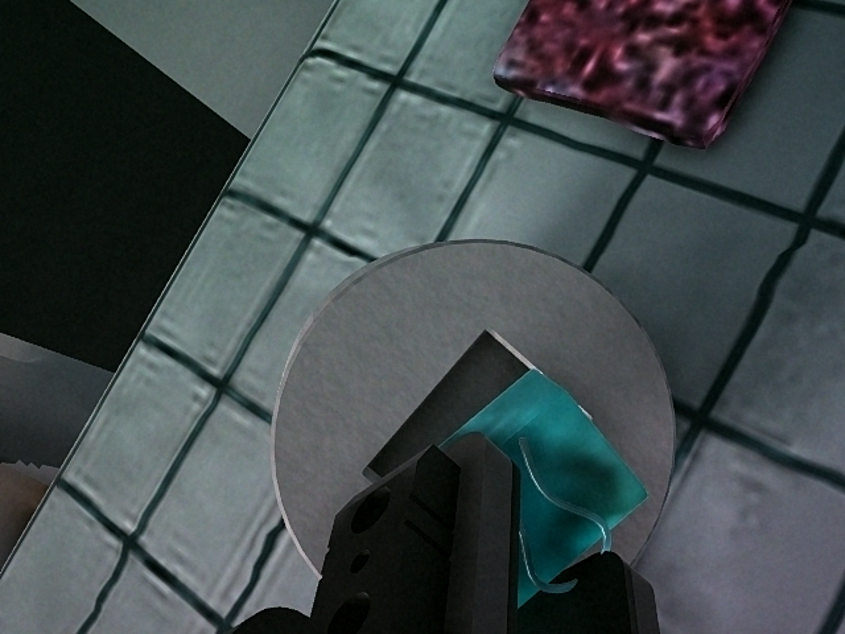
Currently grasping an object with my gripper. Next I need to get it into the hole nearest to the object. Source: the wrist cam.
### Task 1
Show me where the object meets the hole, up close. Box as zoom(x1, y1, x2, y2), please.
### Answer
zoom(340, 134, 840, 634)
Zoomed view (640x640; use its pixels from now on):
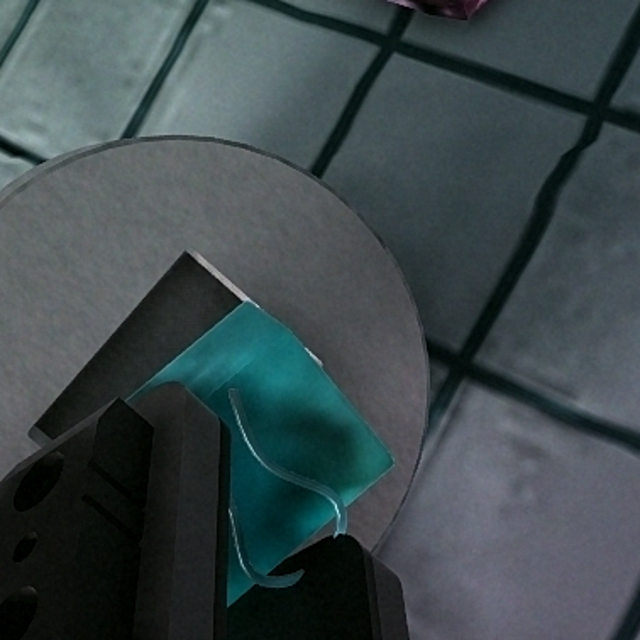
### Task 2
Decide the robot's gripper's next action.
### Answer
Swing the object's tail end 7 degrees left and 7 degrees up in the image, pivoting on its leading end. Turn it 10 degrees counterclockwise, as seen from its tail end. Move the object 1.8 mm up in the image. Then slide it straight in.
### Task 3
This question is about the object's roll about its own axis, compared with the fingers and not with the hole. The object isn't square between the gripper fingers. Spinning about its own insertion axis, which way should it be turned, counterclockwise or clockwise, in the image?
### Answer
counterclockwise
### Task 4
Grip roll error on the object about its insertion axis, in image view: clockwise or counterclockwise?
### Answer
clockwise
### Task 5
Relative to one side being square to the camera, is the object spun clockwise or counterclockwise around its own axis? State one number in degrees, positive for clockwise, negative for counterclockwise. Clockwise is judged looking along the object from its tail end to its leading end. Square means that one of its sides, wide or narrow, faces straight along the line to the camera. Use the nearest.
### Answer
3
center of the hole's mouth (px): (176, 399)
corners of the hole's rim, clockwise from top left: (189, 245), (324, 364), (164, 550), (25, 434)
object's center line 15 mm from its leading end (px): (241, 475)
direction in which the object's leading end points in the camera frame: [-0.23, -0.19, 0.95]
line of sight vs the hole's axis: 15 degrees
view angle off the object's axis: 27 degrees
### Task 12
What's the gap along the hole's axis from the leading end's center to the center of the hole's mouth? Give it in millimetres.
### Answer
Can't tell exactly when looking along the axis: roughly 0 to 12 mm. A side view would help.
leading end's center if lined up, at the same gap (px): (190, 414)
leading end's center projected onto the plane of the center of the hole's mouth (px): (186, 412)
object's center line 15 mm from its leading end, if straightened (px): (226, 458)
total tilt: 10 degrees
